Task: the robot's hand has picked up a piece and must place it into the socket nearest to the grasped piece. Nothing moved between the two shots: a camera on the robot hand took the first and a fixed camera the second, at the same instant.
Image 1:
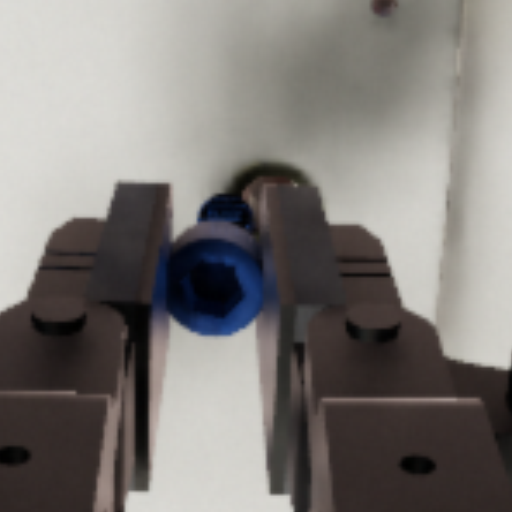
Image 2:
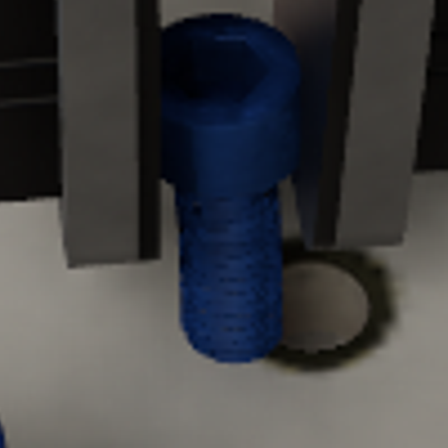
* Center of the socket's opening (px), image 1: (273, 206)
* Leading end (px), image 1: (226, 219)
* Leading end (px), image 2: (232, 327)
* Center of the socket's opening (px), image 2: (311, 302)
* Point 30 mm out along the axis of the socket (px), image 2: (293, 55)
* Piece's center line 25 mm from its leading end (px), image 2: (218, 95)
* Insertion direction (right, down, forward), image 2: [0.17, 0.64, 0.75]
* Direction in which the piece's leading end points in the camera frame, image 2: [0.14, 0.73, 0.67]
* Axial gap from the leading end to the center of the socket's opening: 1 mm
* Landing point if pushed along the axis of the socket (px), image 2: (232, 333)
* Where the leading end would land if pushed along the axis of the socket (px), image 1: (226, 217)
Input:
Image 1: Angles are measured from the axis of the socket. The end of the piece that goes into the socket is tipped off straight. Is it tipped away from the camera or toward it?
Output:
away
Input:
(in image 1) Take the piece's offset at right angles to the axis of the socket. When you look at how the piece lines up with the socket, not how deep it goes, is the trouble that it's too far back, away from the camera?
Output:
Yes
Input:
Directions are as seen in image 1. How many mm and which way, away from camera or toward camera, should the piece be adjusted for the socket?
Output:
3 mm toward the camera.
